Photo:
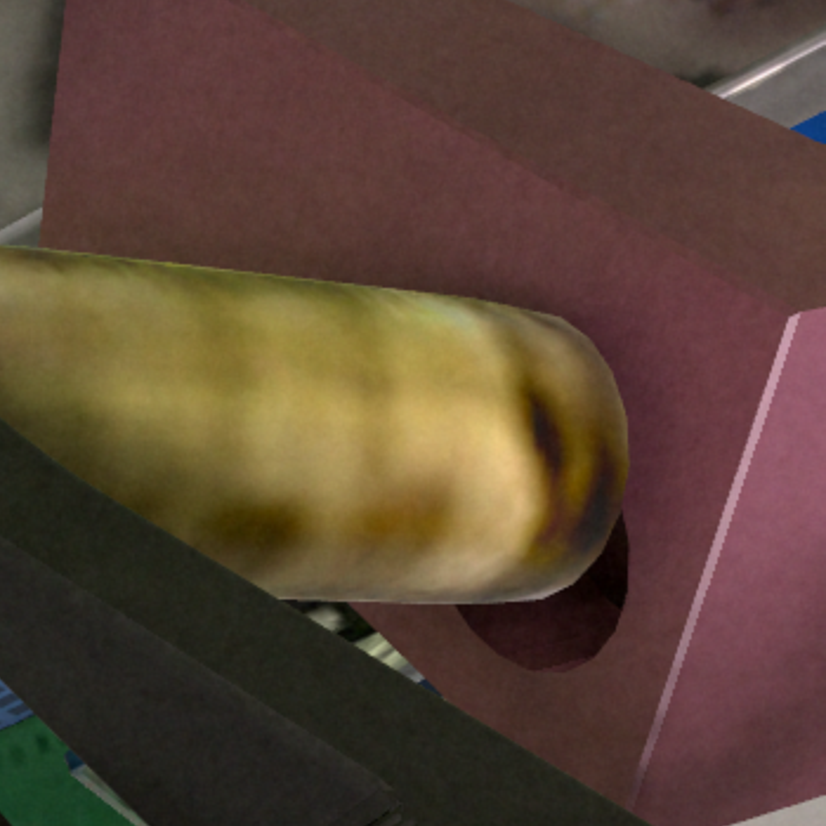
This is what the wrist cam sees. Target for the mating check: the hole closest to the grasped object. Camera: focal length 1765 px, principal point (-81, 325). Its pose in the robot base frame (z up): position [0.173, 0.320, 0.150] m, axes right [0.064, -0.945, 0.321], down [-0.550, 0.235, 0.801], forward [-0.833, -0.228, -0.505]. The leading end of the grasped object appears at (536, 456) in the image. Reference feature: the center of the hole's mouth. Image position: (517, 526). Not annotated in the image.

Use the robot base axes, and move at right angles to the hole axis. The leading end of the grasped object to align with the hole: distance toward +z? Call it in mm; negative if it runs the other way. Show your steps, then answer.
Move toward the bottom of the picture ≈ 5.7 mm, along [-0.39, 0.07, 0.92]
Move further from the camera ≈ 10.4 mm, along [-0.90, 0.17, -0.39]
z: 5.7 × 0.92 + 10.4 × -0.39 = 1.2 mm
So: 1.2

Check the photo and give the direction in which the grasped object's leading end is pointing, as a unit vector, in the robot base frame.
[-0.32, -0.93, 0.16]

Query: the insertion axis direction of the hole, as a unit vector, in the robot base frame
[-0.19, -0.98, 0.00]

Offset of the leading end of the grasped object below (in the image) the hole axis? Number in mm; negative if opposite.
-5.7

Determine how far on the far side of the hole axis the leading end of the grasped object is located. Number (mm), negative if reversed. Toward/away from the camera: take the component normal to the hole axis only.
-10.4

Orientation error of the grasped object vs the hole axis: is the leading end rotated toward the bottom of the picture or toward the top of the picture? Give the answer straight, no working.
down

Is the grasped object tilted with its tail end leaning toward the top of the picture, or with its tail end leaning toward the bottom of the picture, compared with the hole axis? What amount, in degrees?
up, 12°

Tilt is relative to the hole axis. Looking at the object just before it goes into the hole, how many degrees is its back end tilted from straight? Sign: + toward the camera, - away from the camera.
+3°

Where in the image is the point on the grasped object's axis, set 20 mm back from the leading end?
(346, 442)

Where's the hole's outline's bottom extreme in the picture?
(555, 673)

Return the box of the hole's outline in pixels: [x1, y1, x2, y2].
[422, 383, 628, 672]

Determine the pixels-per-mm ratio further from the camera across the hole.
7.2

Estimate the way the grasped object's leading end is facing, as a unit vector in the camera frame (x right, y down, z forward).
[0.92, 0.09, 0.39]

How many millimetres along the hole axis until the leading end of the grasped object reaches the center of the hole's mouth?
4.8 mm
